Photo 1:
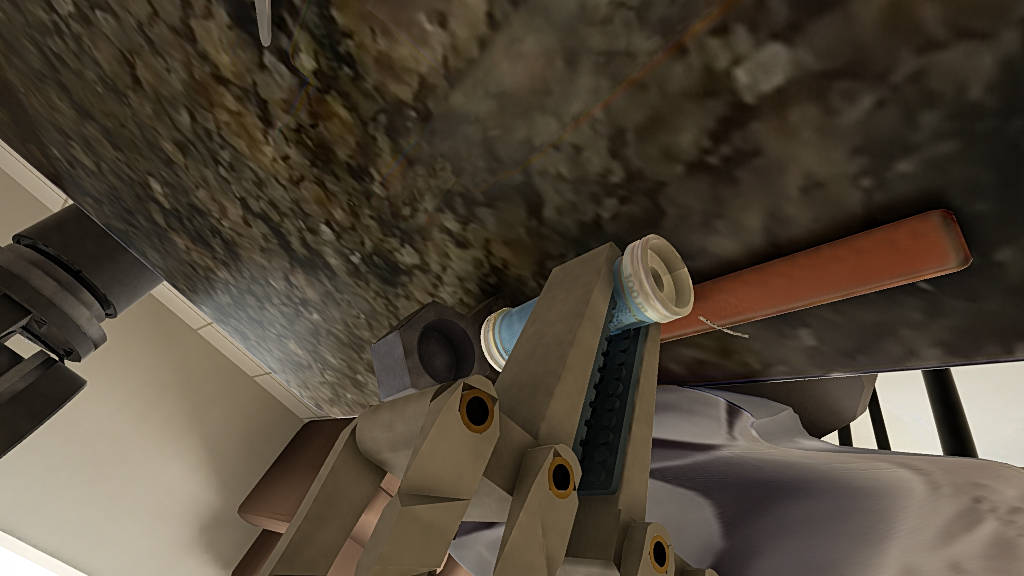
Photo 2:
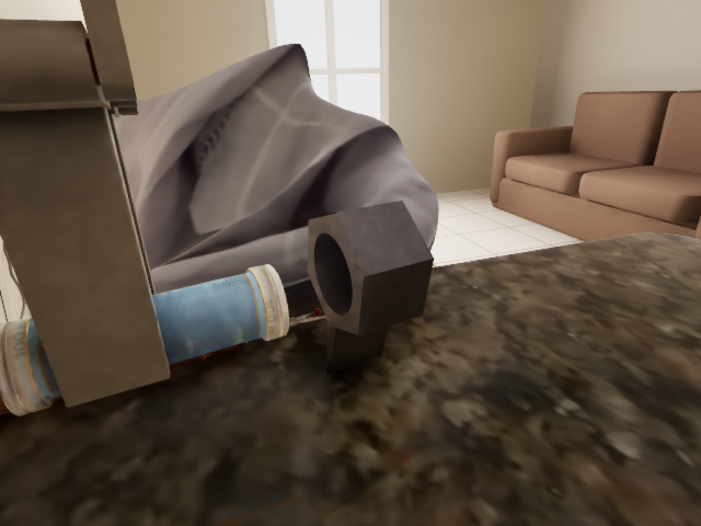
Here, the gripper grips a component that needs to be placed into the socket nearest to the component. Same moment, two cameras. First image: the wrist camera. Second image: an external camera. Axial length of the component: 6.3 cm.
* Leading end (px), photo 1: (504, 343)
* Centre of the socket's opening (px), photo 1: (446, 351)
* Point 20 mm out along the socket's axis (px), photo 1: (484, 333)
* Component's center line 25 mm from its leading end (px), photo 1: (560, 320)
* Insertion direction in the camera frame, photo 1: [-0.64, 0.35, 0.69]
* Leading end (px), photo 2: (277, 299)
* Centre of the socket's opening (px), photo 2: (331, 274)
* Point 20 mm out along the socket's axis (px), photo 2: (257, 292)
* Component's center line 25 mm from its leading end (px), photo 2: (183, 323)
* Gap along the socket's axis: 11.8 mm
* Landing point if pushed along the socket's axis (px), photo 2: (315, 289)
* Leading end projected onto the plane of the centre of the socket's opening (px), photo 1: (482, 352)
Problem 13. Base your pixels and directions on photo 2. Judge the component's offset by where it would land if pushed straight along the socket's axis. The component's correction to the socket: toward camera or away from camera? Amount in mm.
Toward camera, 14.1 mm.
